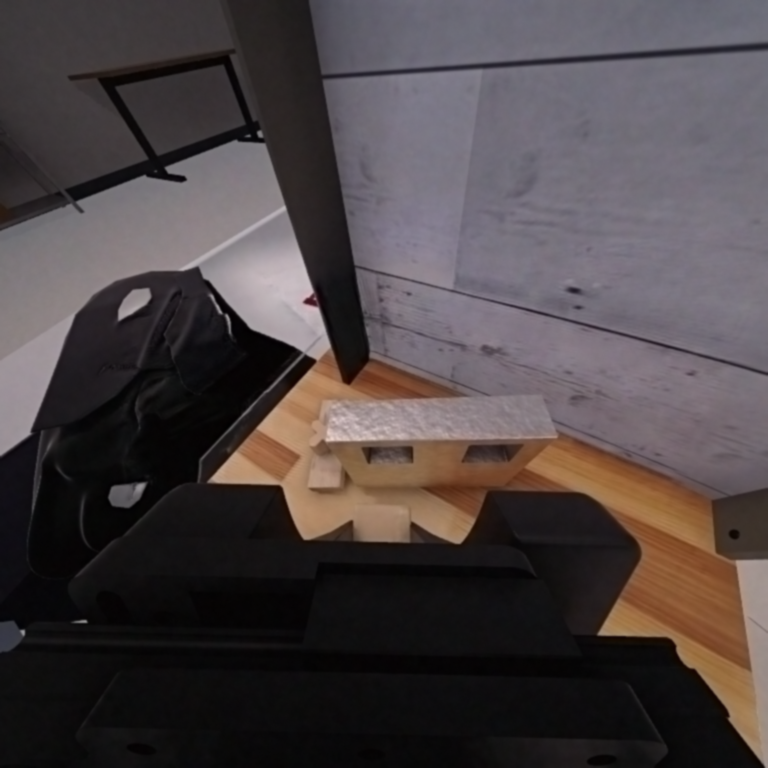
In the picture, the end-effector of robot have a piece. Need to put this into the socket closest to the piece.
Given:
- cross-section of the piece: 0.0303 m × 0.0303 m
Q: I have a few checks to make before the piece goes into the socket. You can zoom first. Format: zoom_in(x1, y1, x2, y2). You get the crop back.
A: zoom_in(320, 400, 470, 550)
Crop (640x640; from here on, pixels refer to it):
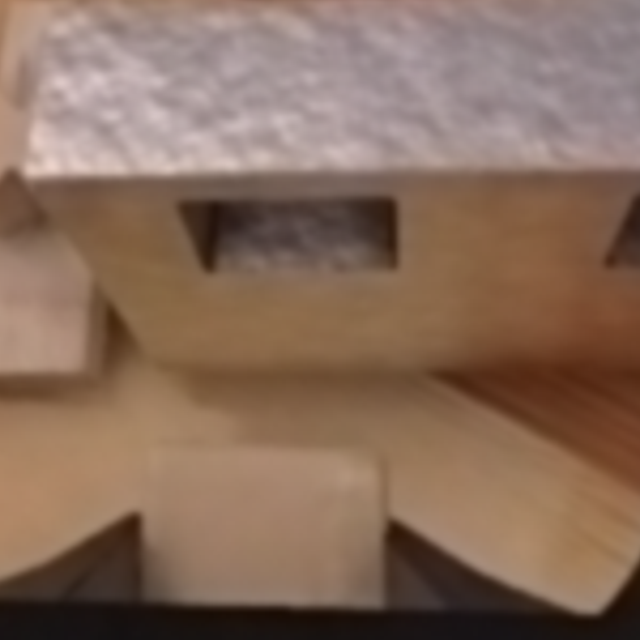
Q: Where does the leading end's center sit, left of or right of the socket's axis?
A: left
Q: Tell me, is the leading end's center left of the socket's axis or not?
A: yes
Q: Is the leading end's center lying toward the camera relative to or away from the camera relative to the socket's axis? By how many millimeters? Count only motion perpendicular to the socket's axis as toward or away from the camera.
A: away, 1 mm
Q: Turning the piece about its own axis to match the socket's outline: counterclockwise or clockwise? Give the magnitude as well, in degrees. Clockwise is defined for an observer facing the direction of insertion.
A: counterclockwise, 11.7°
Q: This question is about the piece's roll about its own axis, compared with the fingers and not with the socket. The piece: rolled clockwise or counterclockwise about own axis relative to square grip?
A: clockwise
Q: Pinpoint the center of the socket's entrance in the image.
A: (293, 238)
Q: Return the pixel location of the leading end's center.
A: (258, 465)
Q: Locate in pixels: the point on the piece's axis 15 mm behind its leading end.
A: (254, 593)
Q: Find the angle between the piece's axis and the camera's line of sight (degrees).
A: 79.8°
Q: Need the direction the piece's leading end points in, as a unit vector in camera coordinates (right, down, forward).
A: [0.02, -0.81, 0.59]
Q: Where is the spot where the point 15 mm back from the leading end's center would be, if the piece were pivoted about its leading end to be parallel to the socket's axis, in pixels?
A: (255, 593)
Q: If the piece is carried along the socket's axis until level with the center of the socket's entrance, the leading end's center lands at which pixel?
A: (263, 239)
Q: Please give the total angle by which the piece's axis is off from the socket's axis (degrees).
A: 0.7°
